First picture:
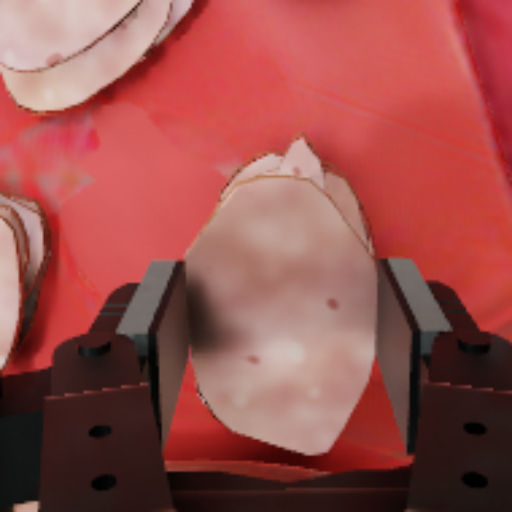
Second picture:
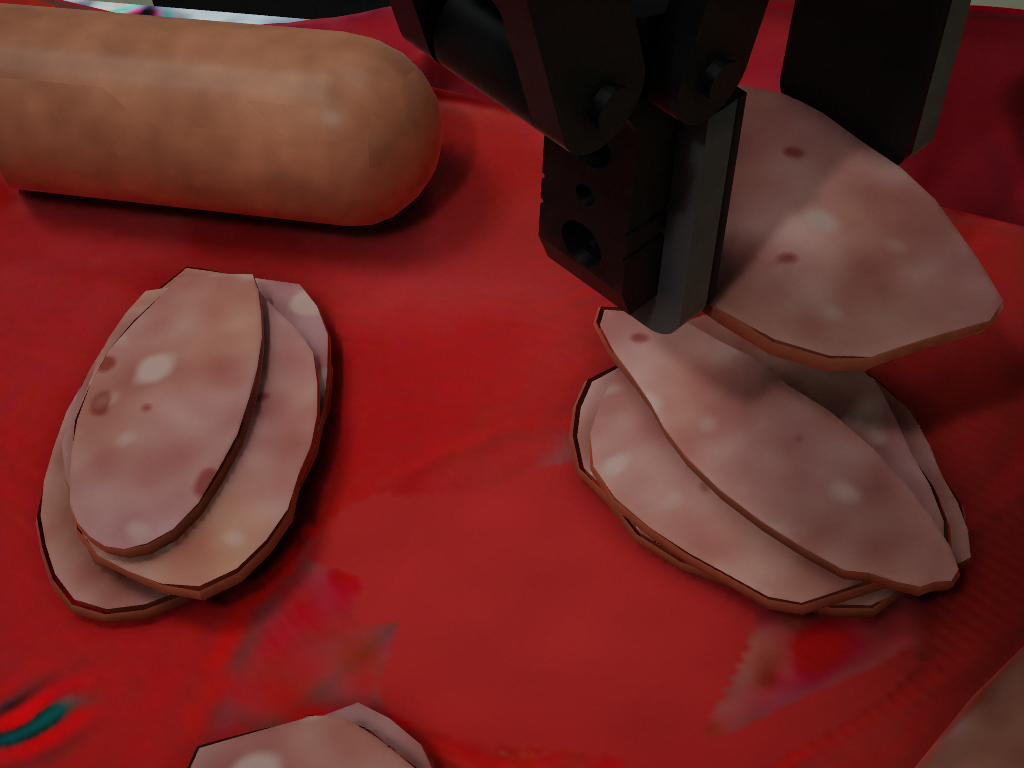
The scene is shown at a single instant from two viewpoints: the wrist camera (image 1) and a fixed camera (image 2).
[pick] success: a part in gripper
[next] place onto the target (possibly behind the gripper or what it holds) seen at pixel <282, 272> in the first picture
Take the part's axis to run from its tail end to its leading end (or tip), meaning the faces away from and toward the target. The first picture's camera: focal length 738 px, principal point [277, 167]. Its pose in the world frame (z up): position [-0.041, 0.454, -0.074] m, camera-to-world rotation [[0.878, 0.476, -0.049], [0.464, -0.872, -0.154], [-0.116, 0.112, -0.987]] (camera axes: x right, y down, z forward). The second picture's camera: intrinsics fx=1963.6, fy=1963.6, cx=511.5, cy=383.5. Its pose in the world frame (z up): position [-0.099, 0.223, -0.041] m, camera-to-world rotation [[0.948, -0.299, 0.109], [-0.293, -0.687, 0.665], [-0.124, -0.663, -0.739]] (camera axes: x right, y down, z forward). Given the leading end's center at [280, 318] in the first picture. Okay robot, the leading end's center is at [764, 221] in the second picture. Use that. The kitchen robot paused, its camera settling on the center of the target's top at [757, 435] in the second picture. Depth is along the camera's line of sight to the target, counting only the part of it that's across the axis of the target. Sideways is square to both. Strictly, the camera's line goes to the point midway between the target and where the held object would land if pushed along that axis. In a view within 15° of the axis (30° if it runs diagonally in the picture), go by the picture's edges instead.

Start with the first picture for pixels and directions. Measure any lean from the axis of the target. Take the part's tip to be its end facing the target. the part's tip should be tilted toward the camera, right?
no
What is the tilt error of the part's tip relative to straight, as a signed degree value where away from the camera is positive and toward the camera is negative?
-6°
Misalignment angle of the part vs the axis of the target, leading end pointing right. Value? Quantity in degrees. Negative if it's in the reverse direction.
-10
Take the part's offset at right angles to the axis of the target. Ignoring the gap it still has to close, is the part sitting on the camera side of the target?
Yes
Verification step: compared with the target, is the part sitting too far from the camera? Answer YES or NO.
NO
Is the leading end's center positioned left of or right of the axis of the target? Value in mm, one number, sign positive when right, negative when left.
4
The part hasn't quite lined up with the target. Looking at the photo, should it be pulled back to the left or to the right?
It should be pulled back to the left.
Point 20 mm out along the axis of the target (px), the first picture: [272, 293]
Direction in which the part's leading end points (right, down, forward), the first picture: [-0.01, -0.27, 0.96]
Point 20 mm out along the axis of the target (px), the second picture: [752, 343]
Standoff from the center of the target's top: 40 mm
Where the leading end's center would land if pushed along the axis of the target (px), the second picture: [771, 417]
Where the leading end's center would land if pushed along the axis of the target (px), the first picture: [297, 270]
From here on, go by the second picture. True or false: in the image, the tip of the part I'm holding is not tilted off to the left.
False
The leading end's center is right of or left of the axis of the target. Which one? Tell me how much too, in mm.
2 mm right
